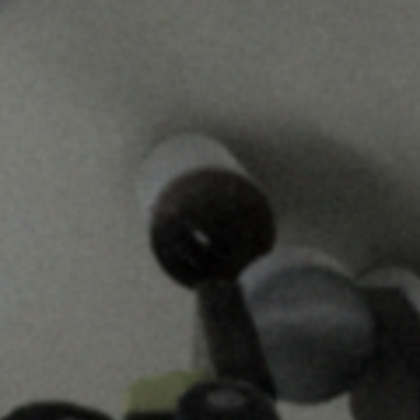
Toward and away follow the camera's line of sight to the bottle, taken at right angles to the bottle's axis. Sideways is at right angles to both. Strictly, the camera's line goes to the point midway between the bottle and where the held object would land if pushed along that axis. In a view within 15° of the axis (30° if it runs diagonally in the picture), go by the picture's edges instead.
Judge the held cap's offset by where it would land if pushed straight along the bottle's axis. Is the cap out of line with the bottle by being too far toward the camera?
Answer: No

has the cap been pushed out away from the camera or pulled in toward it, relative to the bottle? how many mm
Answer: pushed out away from the camera, 9.3 mm

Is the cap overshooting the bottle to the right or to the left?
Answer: right

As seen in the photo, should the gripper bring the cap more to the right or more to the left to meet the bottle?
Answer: It should bring it more to the left.
